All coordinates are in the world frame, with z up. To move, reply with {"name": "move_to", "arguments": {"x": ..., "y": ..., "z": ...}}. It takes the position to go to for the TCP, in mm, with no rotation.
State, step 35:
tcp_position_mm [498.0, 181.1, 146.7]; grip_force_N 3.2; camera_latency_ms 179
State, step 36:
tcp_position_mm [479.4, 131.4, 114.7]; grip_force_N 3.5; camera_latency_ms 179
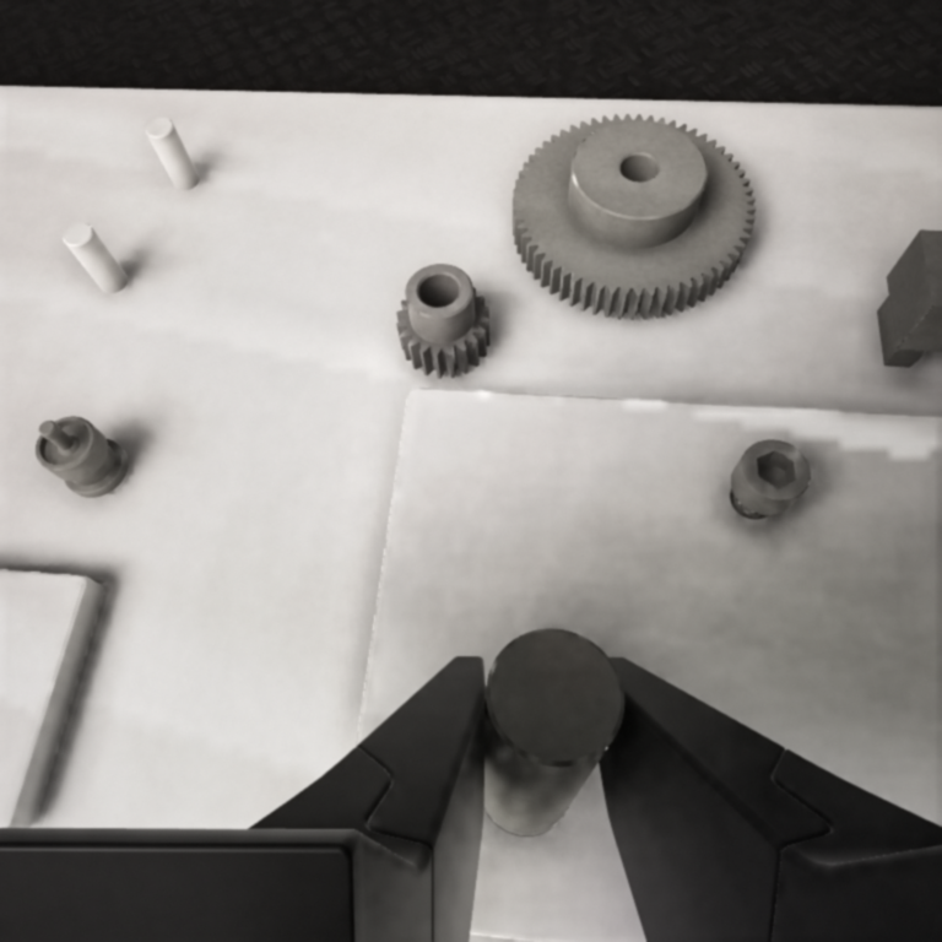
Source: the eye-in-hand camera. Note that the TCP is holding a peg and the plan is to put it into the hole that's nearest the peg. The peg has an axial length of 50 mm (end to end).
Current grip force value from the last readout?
3.5 N
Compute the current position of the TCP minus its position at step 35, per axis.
[-18.6, -49.7, -32.0]
